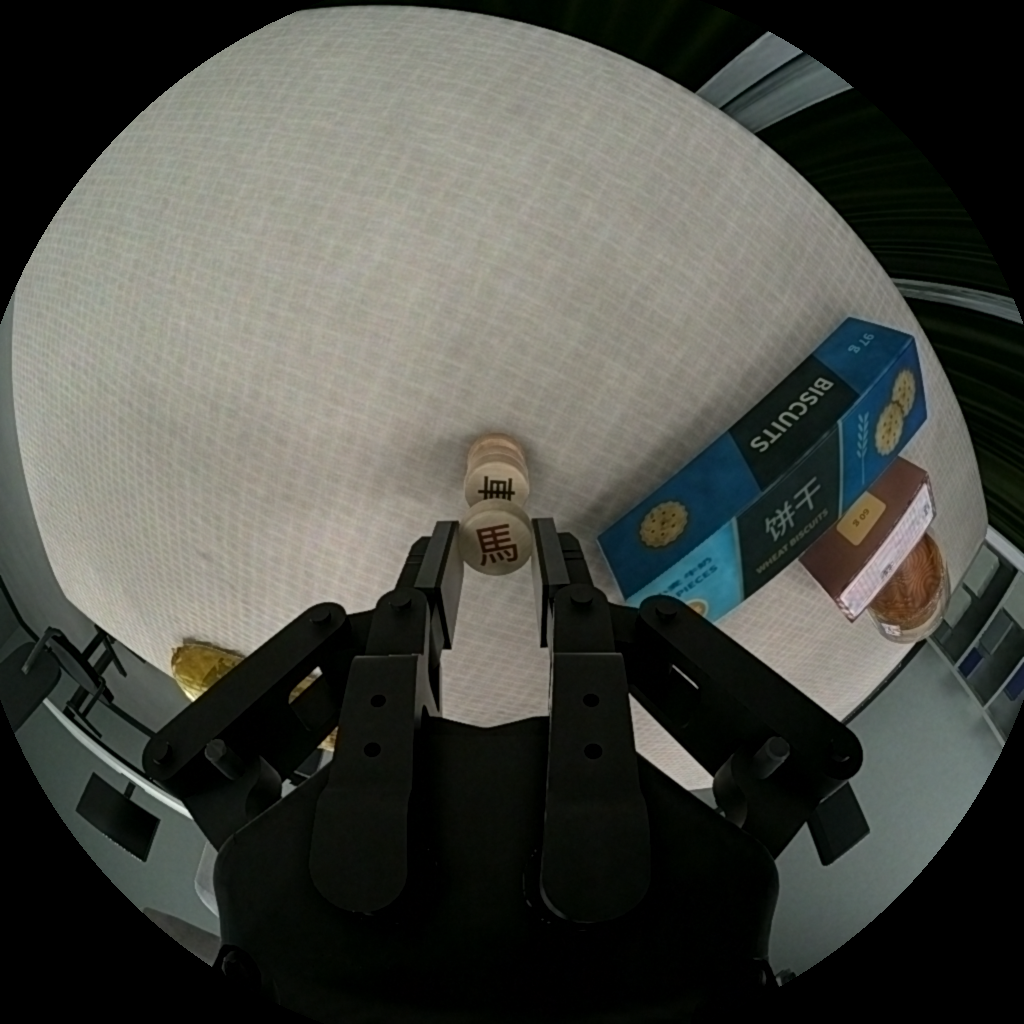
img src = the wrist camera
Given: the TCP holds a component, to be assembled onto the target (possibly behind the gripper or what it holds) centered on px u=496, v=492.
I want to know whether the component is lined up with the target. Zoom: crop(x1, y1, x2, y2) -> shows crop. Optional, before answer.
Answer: crop(420, 440, 570, 590)
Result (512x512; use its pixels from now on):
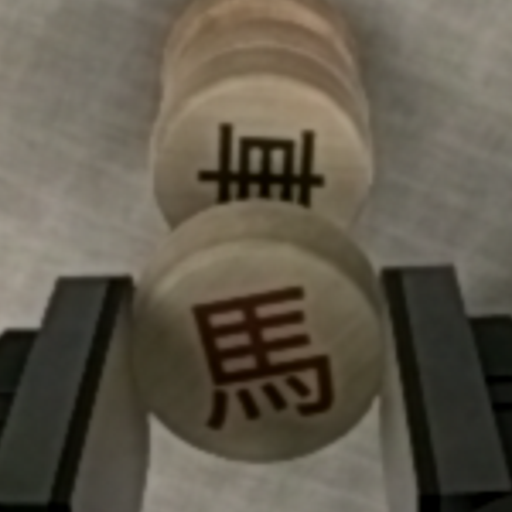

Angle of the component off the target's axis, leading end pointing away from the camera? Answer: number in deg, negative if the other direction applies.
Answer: 2

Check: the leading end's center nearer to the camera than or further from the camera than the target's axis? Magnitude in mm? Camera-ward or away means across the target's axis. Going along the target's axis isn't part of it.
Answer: 5.8 mm further

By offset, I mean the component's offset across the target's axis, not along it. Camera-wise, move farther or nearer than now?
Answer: Nearer

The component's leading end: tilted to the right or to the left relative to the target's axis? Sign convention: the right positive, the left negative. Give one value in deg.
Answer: 0

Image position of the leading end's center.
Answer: (260, 307)

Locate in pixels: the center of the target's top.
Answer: (260, 179)

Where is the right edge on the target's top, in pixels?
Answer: (372, 182)

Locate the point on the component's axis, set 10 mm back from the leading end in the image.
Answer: (258, 358)

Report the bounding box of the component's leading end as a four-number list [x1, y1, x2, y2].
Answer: [138, 195, 382, 409]

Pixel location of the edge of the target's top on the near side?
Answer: (264, 74)

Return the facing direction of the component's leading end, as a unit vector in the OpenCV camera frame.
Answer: [-0.02, -0.44, 0.90]

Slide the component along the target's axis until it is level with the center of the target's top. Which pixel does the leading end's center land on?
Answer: (262, 225)

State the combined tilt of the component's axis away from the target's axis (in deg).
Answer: 2
